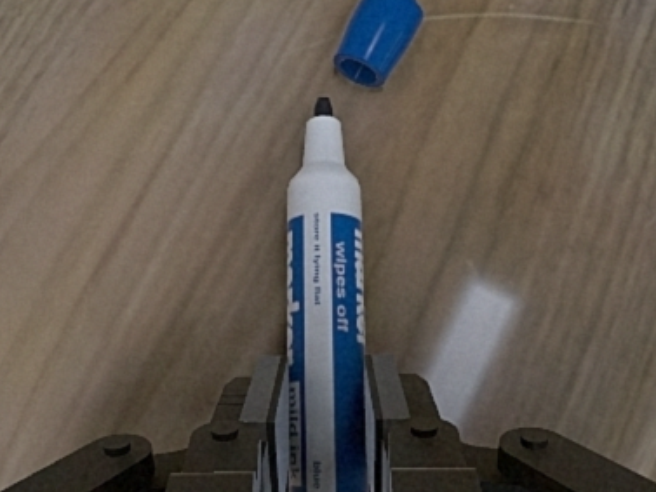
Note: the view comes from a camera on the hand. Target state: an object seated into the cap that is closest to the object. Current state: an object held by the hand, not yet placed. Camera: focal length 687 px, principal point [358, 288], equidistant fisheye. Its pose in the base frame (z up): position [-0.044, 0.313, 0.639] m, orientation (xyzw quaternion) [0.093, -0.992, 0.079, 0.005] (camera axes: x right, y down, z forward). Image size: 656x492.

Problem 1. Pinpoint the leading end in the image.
[321, 95]

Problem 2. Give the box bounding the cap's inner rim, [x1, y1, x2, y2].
[340, 59, 376, 83]

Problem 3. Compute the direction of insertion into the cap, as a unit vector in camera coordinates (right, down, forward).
[0.42, -0.89, 0.15]

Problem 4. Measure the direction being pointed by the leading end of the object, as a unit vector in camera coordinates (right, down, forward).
[-0.02, -0.97, 0.22]

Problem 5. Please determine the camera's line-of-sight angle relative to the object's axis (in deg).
61°

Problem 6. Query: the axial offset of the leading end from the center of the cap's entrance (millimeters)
10.6 mm

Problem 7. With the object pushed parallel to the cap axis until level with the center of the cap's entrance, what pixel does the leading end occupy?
[338, 63]

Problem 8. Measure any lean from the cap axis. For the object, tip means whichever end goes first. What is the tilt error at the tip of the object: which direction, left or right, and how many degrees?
Left, 25°

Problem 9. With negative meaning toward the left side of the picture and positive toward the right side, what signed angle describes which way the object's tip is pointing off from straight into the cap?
-25°

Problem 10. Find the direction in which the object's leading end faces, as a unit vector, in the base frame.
[0.21, -0.98, -0.07]

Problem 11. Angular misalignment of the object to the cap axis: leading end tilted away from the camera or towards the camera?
away

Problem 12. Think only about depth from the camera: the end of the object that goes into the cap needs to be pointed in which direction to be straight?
Toward the camera

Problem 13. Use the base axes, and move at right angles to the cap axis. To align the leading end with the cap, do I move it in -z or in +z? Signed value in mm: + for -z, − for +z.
0.2

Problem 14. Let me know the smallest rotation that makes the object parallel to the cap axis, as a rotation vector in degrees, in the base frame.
[-4, 1, -26]
